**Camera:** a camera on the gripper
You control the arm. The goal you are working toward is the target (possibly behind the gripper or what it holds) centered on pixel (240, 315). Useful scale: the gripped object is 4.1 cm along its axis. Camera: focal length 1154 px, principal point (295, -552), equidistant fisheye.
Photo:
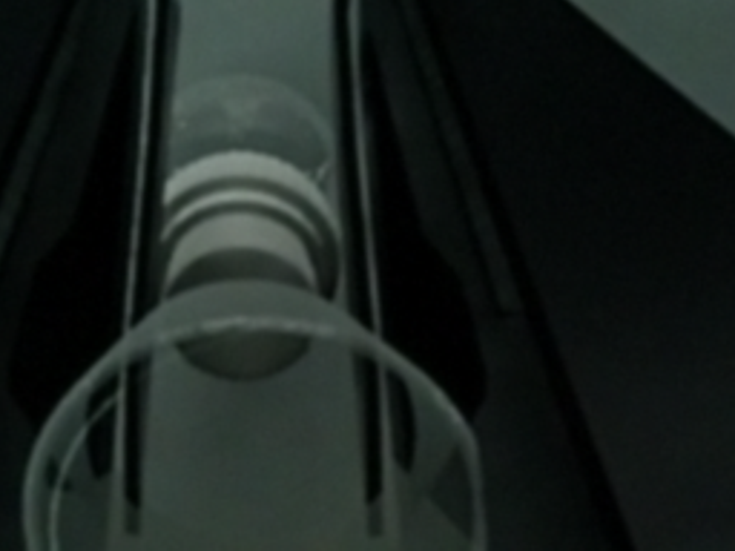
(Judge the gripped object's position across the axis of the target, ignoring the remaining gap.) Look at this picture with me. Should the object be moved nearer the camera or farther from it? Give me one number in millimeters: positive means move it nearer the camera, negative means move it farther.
+7 mm
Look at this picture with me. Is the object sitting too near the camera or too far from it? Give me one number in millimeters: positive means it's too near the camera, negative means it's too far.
-7 mm
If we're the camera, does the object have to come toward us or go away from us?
toward us
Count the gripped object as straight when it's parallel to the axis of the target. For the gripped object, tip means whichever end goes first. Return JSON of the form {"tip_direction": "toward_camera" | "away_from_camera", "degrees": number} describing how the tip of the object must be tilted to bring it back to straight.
{"tip_direction": "toward_camera", "degrees": 12}
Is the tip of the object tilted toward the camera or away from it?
away
